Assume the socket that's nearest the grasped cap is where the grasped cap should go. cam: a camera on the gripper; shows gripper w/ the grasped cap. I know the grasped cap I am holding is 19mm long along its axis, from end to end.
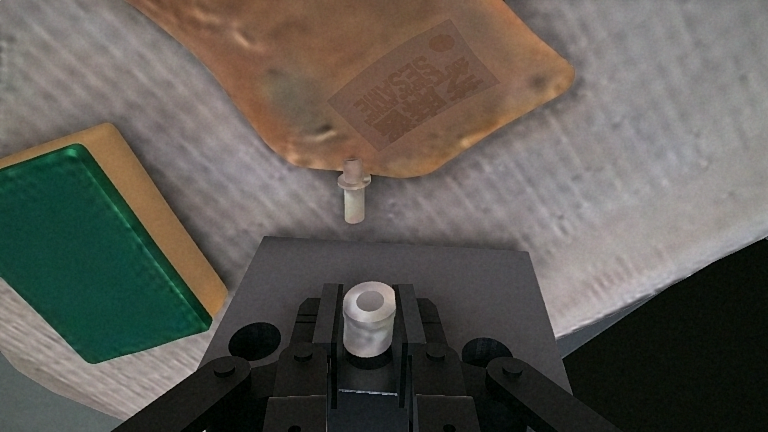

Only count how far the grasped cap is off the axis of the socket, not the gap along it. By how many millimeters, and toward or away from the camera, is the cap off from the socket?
3.8 mm toward the camera.

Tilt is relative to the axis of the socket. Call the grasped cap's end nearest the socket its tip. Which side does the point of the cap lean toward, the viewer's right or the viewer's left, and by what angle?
The viewer's left, 3°

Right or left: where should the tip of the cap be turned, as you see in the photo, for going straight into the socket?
right

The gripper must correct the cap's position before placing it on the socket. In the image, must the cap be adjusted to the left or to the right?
To the right

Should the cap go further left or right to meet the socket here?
right
